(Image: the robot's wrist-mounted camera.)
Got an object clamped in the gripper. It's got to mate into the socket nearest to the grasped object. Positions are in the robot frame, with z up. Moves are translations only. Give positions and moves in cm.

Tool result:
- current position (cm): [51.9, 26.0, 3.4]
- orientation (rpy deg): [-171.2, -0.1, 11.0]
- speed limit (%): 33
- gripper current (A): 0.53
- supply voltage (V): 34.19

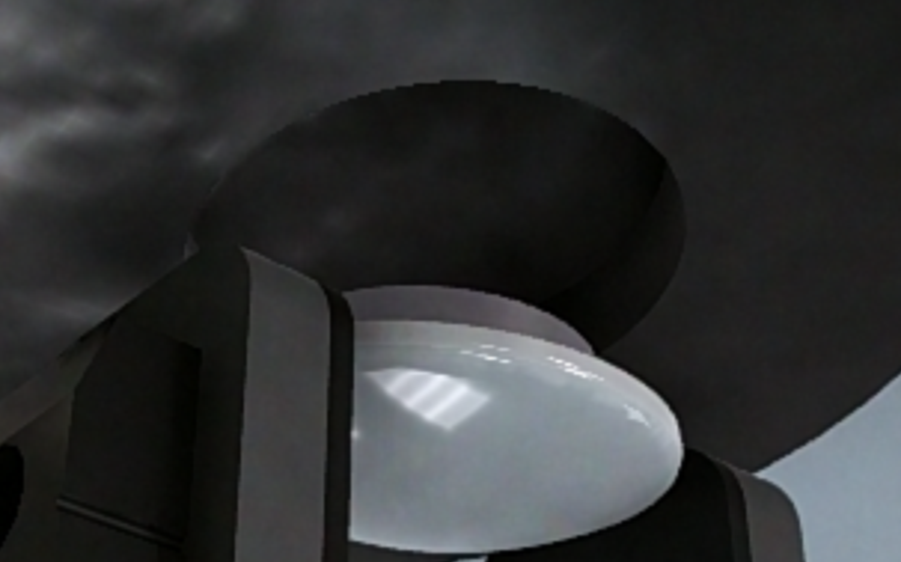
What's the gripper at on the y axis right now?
26.0

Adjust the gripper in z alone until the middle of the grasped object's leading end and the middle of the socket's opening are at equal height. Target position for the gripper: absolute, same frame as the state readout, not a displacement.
[51.9, 26.0, 2.9]
